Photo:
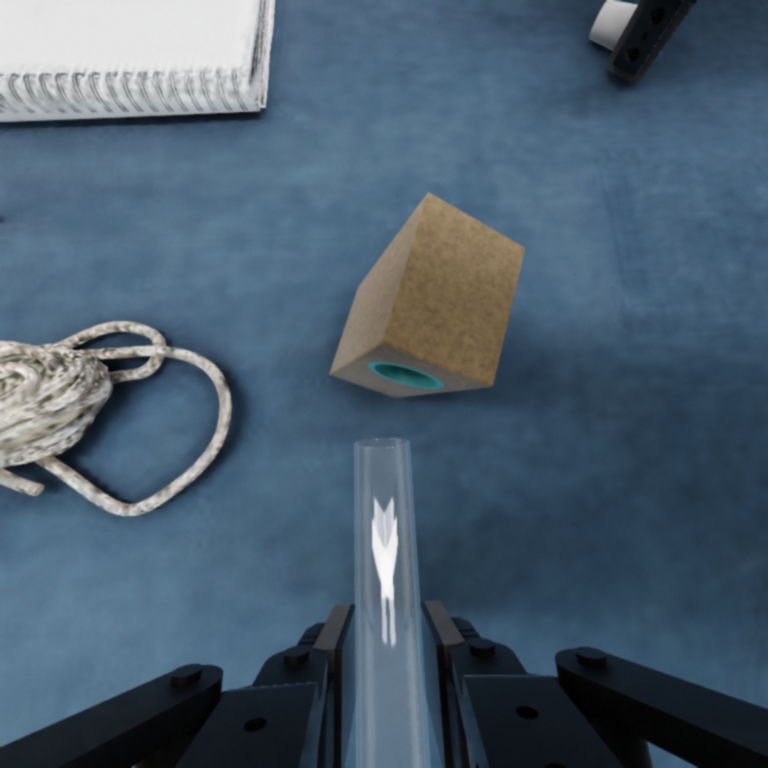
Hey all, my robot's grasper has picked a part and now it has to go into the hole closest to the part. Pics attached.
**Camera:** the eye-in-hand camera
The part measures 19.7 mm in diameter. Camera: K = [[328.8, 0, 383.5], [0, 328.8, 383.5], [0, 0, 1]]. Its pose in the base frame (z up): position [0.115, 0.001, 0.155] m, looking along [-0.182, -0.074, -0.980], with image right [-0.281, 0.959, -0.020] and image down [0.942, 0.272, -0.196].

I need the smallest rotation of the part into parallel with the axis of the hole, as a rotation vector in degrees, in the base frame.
[0, 9, -19]
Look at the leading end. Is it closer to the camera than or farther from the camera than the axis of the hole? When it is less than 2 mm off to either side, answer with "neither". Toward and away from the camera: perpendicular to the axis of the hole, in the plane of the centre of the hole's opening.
farther
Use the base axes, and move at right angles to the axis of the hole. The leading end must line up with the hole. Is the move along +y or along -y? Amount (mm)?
+y, 2 mm
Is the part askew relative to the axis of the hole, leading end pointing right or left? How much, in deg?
left, 18°
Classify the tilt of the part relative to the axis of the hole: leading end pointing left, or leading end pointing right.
left
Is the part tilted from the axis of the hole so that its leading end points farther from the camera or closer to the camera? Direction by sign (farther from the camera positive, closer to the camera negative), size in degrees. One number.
10
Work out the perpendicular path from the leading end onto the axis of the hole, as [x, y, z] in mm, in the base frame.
[0.0, 1.7, 13.3]
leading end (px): (381, 442)
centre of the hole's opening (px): (405, 376)
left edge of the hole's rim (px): (374, 367)
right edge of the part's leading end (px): (409, 441)
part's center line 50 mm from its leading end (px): (387, 608)
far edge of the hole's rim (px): (403, 382)
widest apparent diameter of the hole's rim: 65 px
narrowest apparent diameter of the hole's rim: 14 px
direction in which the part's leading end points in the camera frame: [-0.04, -0.94, 0.34]
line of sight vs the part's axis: 80°
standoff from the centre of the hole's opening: 22 mm
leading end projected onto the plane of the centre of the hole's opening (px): (399, 383)
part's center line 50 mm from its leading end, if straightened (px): (338, 592)
